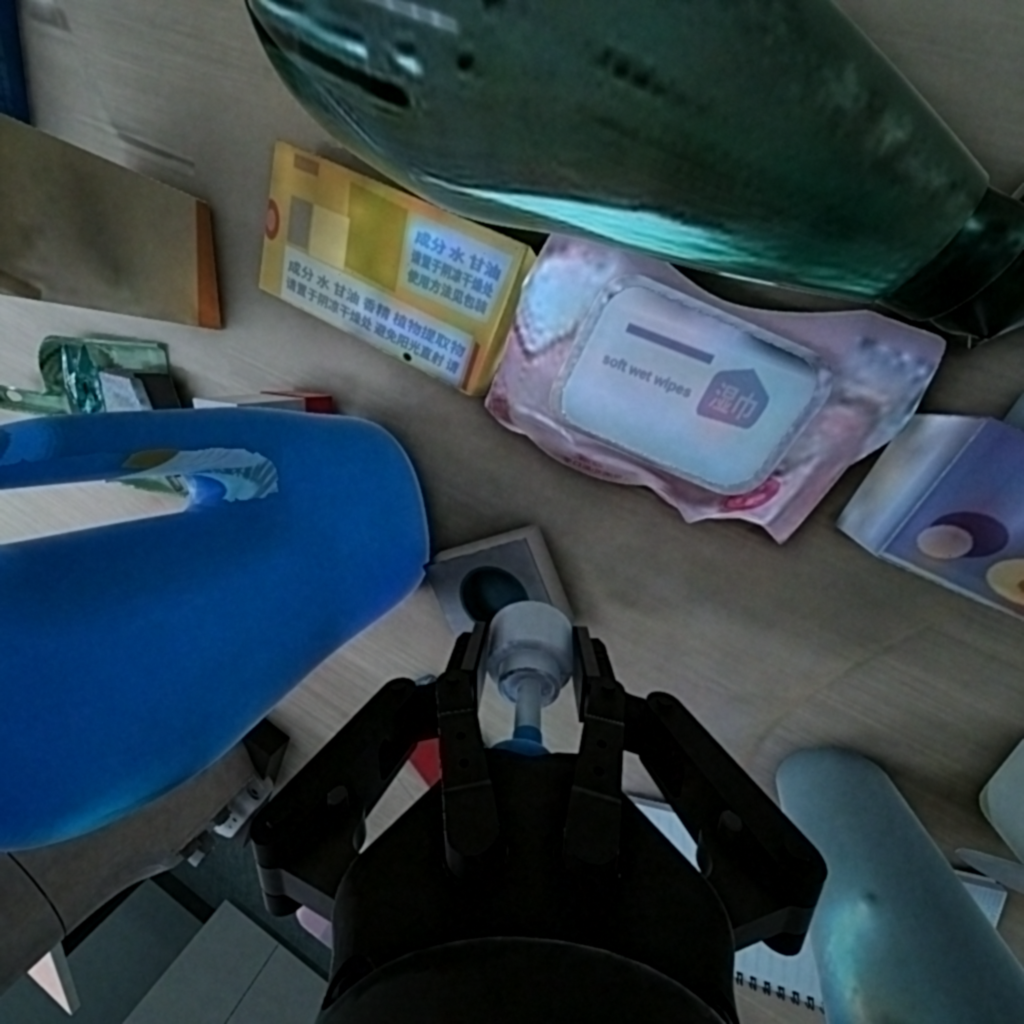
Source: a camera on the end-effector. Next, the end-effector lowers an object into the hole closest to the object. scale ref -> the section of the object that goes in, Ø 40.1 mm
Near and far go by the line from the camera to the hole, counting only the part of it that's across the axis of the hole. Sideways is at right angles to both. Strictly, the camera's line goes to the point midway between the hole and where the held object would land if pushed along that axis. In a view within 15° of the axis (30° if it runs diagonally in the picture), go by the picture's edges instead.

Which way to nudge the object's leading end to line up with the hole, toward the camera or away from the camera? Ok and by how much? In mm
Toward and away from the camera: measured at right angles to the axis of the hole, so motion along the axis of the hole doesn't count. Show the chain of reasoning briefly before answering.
Leading end at [530, 632], hole at [493, 600]
Gap along the axis ≈ 36.0 mm
Pushed straight in, it lands at [548, 596]
Its miss has a component of 33.4 px toward the camera
Scale that way ≈ 1.41 px/mm
Offset = 33.4 / 1.41 = 23.7 mm
=> 23.7 mm away
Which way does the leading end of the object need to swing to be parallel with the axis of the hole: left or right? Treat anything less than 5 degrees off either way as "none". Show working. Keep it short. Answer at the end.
Leading end at [530, 632]
50 mm back along its center line: [528, 730]
If it were straight, that would be at [492, 709]
The difference has a component of 42.5 px right
At about 2.75 px/mm, that's 42.5 / 2.75 = 15.5 mm
Its tail end leans asin(15.5 / 50) = 18° that way, so its leading end points left
=> right
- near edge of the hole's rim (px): [508, 575]
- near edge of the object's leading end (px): [550, 604]
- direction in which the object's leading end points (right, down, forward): [0.06, -0.46, 0.89]
